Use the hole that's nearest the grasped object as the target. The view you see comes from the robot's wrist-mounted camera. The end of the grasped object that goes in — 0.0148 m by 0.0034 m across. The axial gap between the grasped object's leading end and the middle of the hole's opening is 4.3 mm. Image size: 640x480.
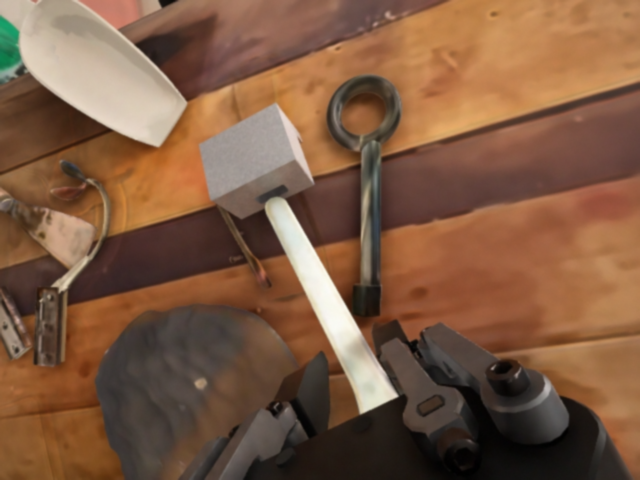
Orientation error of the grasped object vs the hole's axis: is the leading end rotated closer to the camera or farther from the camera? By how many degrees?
9° closer
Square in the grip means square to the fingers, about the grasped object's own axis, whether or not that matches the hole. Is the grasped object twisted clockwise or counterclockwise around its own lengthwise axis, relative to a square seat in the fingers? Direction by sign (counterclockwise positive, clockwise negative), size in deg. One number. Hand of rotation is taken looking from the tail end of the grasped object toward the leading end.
-16
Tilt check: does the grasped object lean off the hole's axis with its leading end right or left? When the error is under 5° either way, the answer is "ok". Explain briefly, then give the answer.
Leading end at (271, 198)
50 mm back along its center line: (311, 271)
If it were straight, that would be at (294, 275)
The difference has a component of 17.3 px right
At about 1.81 px/mm, that's 17.3 / 1.81 = 9.6 mm
Its tail end leans asin(9.6 / 50) = 11° that way, so its leading end points left
So: Left
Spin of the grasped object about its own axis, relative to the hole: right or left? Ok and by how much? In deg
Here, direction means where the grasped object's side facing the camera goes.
19° right
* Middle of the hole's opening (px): (271, 194)
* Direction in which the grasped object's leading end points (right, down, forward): [-0.48, -0.85, 0.20]
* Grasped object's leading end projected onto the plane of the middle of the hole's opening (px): (270, 193)
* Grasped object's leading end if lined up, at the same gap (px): (273, 200)
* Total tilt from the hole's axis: 14°
